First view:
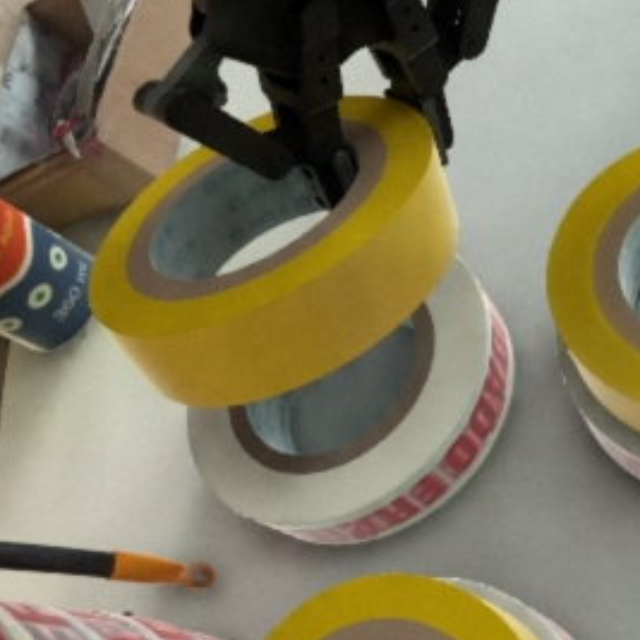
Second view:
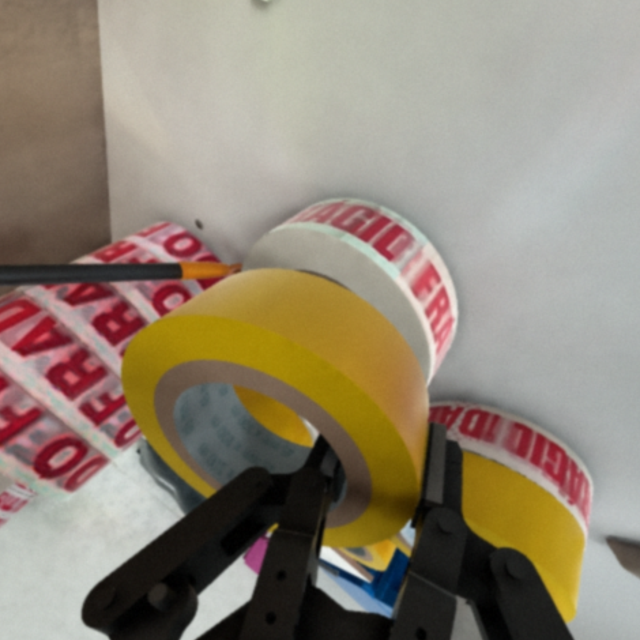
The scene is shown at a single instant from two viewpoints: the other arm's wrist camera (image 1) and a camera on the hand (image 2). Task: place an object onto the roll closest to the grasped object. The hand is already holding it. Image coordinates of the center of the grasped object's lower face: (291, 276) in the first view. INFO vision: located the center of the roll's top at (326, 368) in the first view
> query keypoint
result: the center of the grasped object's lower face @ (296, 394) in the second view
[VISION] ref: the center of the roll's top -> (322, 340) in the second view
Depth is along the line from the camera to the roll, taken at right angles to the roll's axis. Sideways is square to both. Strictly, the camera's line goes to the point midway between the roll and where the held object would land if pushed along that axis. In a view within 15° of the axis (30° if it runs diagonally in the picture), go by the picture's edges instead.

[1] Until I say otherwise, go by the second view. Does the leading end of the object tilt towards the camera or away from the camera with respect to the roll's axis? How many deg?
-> 17° away
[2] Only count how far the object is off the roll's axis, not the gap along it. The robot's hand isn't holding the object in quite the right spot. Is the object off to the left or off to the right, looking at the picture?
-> It's off to the right.
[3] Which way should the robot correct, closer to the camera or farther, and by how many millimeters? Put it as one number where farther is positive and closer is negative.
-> +18.1 mm
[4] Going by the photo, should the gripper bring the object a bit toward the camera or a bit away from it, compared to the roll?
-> A bit away from the camera, 18.1 mm.
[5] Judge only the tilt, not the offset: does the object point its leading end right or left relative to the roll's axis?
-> Left
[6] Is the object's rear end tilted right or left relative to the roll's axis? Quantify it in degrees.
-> 6° right
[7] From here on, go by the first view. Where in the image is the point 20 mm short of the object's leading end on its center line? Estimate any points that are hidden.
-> (272, 242)
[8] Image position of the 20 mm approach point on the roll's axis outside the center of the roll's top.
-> (306, 351)
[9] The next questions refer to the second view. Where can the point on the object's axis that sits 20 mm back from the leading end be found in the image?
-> (279, 421)
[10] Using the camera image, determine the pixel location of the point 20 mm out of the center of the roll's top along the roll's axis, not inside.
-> (304, 359)
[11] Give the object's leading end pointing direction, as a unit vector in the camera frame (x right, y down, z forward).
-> [0.35, -0.59, 0.73]
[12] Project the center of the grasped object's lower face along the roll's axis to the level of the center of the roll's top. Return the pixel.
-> (347, 337)
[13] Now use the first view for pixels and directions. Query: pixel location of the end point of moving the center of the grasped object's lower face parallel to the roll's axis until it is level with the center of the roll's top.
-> (343, 324)
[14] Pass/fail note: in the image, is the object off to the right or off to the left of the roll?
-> Off to the right
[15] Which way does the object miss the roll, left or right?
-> right
